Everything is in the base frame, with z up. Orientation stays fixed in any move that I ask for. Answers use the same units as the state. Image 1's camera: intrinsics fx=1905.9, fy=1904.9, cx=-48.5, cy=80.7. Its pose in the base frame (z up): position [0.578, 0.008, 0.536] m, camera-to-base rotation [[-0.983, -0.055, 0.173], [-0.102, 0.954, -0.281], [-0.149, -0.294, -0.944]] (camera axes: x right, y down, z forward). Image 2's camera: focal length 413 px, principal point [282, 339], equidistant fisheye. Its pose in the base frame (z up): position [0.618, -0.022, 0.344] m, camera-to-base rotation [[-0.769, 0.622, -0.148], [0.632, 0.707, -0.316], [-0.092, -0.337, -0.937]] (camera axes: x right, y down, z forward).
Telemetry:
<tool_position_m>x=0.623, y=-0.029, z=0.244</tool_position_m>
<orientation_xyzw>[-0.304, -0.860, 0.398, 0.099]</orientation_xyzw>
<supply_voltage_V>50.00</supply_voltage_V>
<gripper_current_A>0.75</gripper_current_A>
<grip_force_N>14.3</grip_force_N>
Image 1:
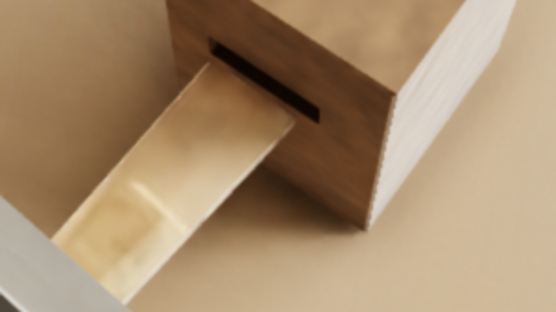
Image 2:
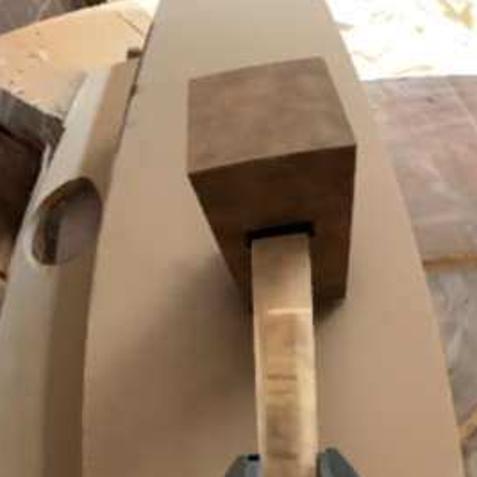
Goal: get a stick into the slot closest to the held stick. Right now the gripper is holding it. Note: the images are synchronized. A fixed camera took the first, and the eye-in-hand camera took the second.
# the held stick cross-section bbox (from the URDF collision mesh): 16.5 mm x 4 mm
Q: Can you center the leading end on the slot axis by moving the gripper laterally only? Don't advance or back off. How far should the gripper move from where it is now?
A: x=0.000, y=0.000, z=-0.002
